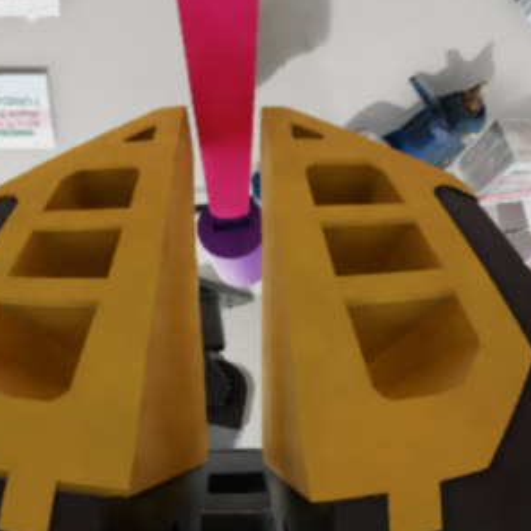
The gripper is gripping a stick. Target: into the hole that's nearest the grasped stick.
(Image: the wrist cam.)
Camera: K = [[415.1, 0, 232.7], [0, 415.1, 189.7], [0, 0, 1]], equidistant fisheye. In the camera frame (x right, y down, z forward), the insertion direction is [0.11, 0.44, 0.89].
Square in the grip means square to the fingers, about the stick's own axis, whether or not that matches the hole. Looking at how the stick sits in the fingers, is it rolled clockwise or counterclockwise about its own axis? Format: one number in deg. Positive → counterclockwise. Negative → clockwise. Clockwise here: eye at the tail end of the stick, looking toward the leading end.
0.6
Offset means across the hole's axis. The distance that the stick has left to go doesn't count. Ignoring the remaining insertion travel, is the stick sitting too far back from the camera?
No.
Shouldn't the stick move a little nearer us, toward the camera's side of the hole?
No
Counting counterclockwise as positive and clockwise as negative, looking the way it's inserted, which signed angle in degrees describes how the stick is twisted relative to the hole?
-6.1°
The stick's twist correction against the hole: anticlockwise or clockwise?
The twist correction is anticlockwise.
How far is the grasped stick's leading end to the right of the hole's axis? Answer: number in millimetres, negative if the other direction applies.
0.4
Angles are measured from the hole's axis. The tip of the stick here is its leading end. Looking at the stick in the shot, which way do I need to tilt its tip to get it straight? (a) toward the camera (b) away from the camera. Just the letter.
a
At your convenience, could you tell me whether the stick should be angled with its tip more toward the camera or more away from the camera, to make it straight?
Toward
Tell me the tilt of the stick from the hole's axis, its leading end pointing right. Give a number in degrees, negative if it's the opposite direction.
-5.0
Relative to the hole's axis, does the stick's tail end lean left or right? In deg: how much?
5.0 degrees right
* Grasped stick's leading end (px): (229, 216)
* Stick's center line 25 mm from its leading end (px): (227, 173)
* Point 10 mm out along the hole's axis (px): (227, 212)
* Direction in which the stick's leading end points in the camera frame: [0.01, 0.43, 0.90]
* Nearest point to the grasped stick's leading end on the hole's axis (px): (226, 211)
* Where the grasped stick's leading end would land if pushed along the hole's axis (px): (234, 230)
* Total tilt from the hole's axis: 5.4 degrees
